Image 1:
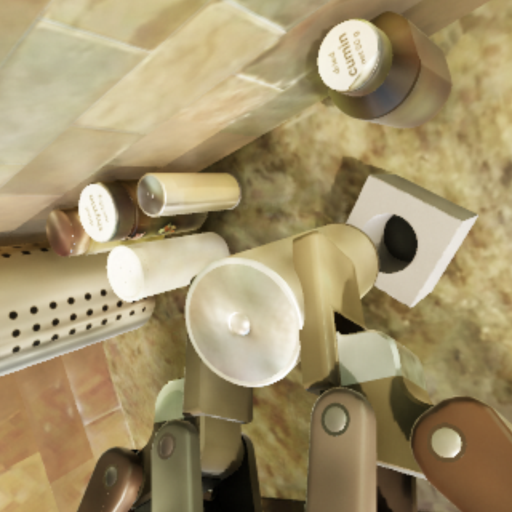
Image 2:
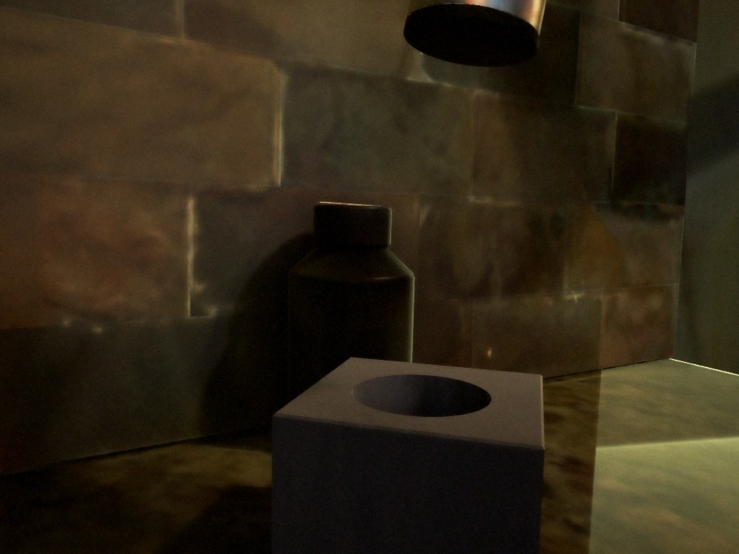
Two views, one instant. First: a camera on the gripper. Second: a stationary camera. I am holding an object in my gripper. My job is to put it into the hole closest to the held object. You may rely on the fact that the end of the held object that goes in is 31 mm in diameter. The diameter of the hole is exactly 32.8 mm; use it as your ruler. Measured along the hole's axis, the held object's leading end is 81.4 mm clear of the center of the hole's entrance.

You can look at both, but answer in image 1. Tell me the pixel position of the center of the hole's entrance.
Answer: (386, 243)
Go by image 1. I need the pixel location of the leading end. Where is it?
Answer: (338, 263)
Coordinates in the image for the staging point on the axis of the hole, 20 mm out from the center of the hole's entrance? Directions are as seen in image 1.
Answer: (373, 248)
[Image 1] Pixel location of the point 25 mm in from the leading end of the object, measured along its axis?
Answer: (317, 275)
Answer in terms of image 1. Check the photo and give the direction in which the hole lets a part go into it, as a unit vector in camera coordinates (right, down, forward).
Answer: [0.57, -0.19, 0.80]
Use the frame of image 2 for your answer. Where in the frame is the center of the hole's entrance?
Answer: (420, 393)
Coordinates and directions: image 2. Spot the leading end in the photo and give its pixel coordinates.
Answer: (468, 45)
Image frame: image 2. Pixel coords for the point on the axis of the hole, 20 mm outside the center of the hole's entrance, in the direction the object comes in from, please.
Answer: (423, 309)
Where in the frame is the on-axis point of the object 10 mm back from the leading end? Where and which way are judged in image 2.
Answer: (477, 1)
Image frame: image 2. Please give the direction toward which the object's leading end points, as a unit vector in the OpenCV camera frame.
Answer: [-0.17, 0.98, 0.07]
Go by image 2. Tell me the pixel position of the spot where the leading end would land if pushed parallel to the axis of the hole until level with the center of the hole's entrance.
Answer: (455, 387)
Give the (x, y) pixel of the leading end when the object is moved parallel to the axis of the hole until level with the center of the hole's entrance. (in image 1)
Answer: (405, 238)
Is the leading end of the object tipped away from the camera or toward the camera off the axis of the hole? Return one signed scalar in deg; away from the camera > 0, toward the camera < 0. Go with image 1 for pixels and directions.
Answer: 8
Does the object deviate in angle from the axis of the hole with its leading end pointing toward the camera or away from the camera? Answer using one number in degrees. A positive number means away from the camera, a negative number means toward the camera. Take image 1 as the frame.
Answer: 8
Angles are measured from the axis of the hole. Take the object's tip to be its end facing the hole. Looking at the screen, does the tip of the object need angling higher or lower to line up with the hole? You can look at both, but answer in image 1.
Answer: Lower
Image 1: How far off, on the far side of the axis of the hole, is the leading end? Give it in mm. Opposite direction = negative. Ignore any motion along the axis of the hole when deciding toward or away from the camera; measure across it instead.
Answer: -10.5
